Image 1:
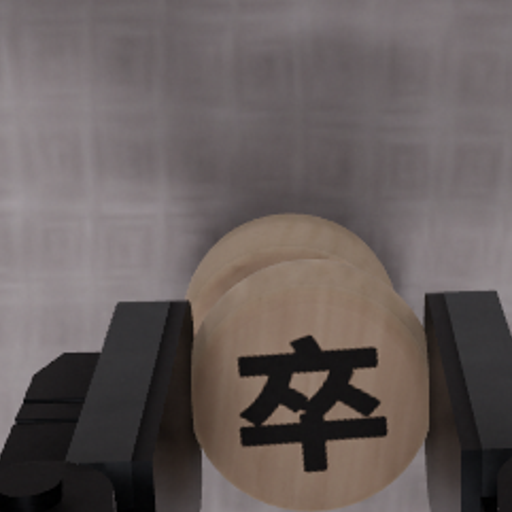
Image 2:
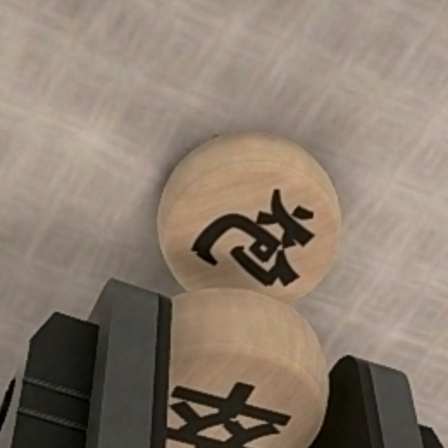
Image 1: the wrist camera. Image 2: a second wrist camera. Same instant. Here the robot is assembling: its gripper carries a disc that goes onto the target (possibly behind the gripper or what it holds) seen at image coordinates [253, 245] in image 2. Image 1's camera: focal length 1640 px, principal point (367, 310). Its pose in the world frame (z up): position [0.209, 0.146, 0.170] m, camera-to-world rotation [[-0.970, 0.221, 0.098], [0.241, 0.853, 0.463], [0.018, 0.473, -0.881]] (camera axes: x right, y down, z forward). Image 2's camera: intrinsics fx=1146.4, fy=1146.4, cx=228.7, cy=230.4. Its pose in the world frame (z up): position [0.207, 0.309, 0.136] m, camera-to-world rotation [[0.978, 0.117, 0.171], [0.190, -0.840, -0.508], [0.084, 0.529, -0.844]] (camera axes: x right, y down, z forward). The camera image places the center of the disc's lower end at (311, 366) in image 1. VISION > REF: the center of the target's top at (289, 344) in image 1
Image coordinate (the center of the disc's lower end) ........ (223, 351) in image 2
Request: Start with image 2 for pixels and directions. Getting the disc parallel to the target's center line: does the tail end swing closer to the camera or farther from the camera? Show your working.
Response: If it were straight, the disc would be seen about 38° from end-on
It's seen about 47° from end-on
Its tail end leans 47 - 38 = 9° farther from the camera, so its leading end points closer to the camera
So: closer
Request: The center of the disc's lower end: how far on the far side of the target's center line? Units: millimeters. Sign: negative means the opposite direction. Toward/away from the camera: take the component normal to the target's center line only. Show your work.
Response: Image 2: leading end at (223, 351), target at (253, 245)
Image 1: leading end at (311, 366), target at (289, 344)
Let g be the gap along the axis, d the offset away from image 2's camera, and s the offset to the right in image 2
s ≈ -5.8 mm
In image 2 it looks 11.9 mm out along the axis: 0.55 g + 0.84 d + 0.03 s = 11.9
In image 1 it looks 2.1 mm out along the axis: 0.49 g - 0.7 d + 0.51 s = 2.1
Solving: g = 15.9 mm, d = 3.9 mm
So: 3.9
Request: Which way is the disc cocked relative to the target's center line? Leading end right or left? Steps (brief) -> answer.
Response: Leading end at (223, 351)
10 mm back along its center line: (222, 415)
If it were straight, that would be at (230, 405)
The difference has a component of 9.4 px left
At about 8.78 px/mm, that's 9.4 / 8.78 = 1.1 mm
Its tail end leans asin(1.1 / 10) = 6° that way, so its leading end points right
So: right
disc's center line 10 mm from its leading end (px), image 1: (311, 402)
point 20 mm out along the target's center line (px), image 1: (285, 442)
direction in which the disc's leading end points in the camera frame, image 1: [-0.03, -0.31, 0.95]
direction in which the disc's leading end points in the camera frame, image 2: [0.00, -0.66, 0.75]
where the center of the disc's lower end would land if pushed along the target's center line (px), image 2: (213, 276)
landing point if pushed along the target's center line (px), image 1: (313, 293)
